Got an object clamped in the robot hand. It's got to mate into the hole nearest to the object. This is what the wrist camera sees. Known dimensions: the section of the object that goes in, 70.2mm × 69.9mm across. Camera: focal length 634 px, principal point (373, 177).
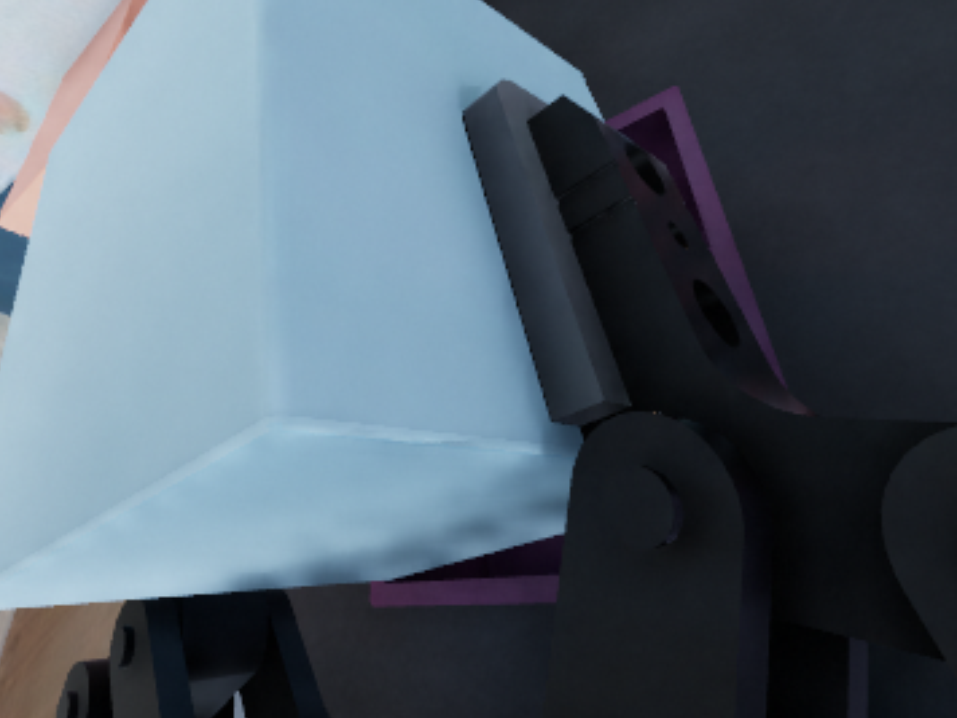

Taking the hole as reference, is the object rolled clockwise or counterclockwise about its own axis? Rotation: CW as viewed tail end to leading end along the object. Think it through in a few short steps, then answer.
Across its leading end, its midline runs from (450, 171) to (544, 539)
Matched to the hole, that would run from (463, 162) to (523, 542)
So it's rolled about 7° counterclockwise
So: counterclockwise

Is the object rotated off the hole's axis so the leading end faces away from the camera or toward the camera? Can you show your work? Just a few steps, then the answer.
If it were straight, the object would be seen about 43° from end-on
It's seen about 41° from end-on
Its tail end leans 43 - 41 = 2° toward the camera, so its leading end points away from the camera
So: away

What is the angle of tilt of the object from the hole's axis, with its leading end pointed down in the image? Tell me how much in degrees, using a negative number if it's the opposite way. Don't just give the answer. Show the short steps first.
Leading end at (488, 321)
50 mm back along its center line: (250, 254)
If it were straight, that would be at (264, 209)
The difference has a component of 46.1 px down in the image
At about 7.3 px/mm, that's 46.1 / 7.3 = 6.3 mm
Its tail end leans asin(6.3 / 50) = 7° that way, so its leading end points up in the image
So: -7

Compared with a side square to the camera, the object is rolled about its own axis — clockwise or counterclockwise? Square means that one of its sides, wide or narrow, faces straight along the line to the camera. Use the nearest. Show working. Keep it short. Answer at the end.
Across its leading end, its midline runs from (450, 171) to (544, 539)
Square to the camera, that would run from (532, 141) to (440, 521)
So it's rolled about 36° counterclockwise
So: counterclockwise

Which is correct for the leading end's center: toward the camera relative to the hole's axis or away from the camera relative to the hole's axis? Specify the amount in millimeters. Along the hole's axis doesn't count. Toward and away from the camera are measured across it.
toward, 0.3 mm
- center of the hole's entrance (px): (524, 343)
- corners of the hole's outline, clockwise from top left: (391, 244), (665, 105), (814, 561), (383, 583)
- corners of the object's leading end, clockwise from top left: (349, 247), (584, 70), (778, 476), (390, 580)
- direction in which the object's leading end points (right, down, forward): [0.76, 0.31, 0.57]
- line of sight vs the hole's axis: 40°
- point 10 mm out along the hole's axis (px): (492, 327)
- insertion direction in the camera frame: [0.73, 0.44, 0.53]
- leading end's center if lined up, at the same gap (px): (486, 324)
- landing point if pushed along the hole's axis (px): (527, 341)
